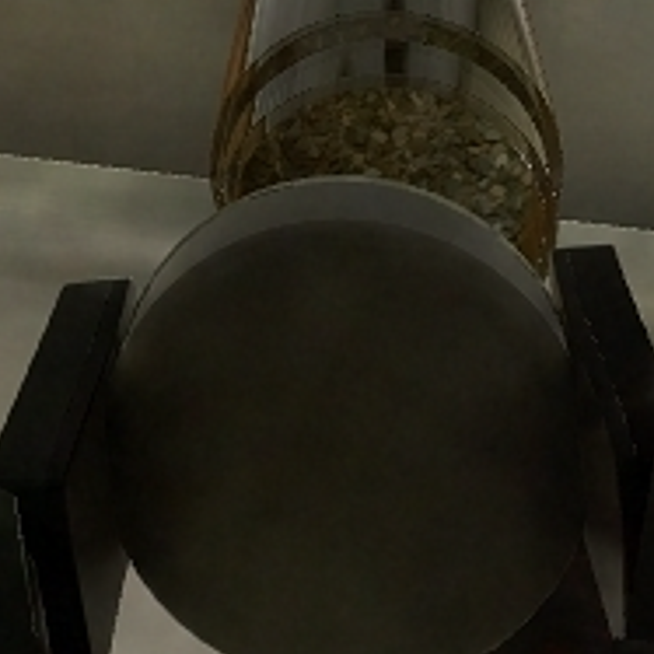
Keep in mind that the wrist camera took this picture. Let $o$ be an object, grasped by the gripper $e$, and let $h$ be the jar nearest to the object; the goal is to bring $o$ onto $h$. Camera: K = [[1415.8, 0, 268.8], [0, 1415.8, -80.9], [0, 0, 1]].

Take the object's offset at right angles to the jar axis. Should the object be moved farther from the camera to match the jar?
No

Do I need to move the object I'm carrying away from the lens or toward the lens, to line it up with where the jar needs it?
I need to move it toward the lens.

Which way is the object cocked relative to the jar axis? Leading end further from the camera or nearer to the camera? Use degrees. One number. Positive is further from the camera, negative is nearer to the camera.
13

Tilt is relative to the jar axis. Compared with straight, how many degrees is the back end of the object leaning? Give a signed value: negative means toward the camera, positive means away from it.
-13°

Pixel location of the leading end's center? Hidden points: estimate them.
[346, 396]

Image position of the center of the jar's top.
[385, 229]

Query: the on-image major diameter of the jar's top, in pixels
343 px

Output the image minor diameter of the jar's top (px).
293 px

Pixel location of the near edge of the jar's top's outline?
[387, 73]

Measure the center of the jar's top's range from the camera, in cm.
16.7 cm

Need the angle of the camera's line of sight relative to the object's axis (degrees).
25°

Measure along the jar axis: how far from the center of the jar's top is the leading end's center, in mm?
25 mm

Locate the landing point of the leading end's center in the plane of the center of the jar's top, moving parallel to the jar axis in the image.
[350, 253]
